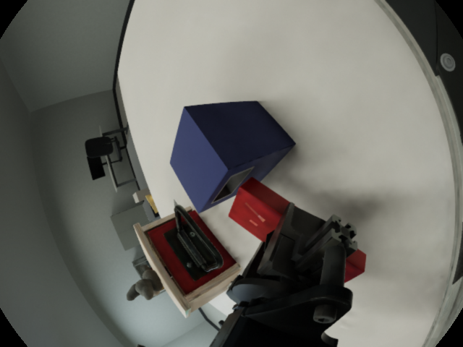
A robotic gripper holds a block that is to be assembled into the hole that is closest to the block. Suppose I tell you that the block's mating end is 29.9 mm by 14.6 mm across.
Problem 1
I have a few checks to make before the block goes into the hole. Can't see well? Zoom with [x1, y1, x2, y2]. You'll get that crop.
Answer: [170, 130, 300, 260]
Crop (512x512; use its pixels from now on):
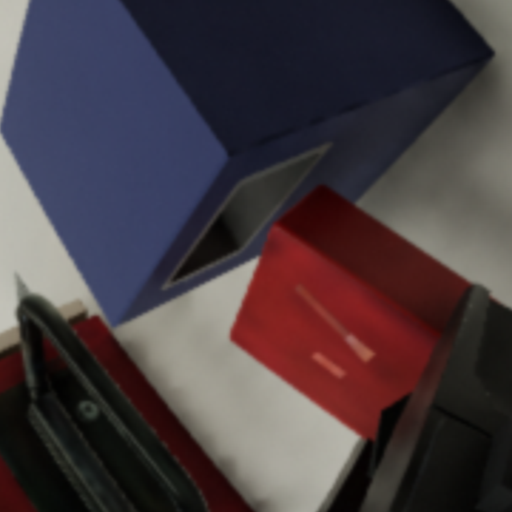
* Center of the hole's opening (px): (240, 222)
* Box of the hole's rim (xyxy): [167, 150, 323, 285]
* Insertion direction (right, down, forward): [-0.55, -0.78, 0.29]
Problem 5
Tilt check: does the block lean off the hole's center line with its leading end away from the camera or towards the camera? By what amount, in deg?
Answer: Away, 3°
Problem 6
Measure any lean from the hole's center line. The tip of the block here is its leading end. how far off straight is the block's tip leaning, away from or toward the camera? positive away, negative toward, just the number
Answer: +3°
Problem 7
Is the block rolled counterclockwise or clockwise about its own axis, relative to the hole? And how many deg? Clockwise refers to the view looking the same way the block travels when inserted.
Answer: Clockwise, 4°
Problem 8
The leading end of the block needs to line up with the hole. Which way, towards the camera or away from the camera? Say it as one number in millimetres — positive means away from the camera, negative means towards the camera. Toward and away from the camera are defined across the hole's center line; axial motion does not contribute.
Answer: -2.6
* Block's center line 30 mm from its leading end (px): (419, 370)
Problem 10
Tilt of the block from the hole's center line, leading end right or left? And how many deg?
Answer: Left, 19°
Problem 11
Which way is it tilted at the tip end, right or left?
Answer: left
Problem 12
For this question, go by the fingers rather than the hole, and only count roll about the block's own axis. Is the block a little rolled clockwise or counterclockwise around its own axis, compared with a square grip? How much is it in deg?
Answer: Counterclockwise, 2°
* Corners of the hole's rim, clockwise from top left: (239, 185), (323, 150), (241, 249), (167, 285)
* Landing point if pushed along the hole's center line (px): (244, 224)
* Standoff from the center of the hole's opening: 7.7 mm
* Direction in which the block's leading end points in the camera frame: [-0.78, -0.55, 0.31]
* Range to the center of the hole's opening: 11.8 cm
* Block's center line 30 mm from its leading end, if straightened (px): (375, 412)
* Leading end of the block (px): (270, 261)
